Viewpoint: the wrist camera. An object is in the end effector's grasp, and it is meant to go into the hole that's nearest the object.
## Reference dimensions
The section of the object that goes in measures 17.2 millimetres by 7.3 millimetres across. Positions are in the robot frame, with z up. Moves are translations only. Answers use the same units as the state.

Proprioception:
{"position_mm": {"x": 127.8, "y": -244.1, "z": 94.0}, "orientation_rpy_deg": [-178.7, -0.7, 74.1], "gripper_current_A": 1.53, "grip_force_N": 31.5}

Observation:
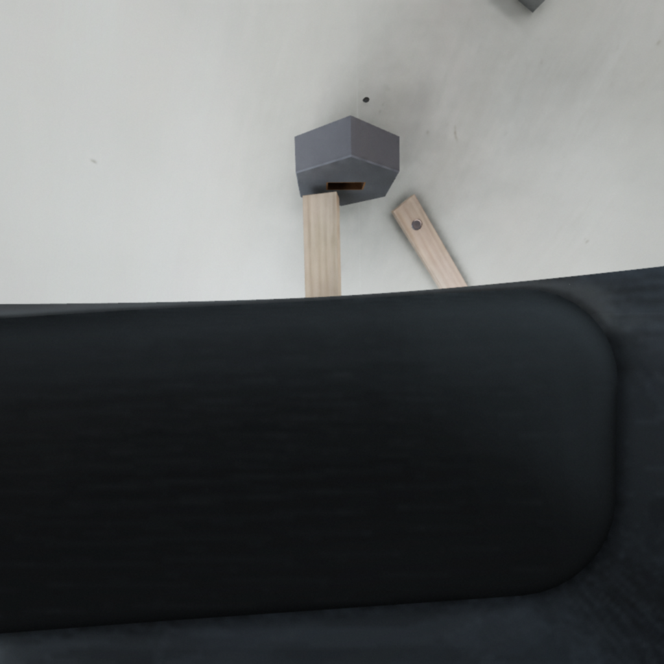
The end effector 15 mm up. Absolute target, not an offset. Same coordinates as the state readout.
{"x": 127.8, "y": -244.1, "z": 109.0}
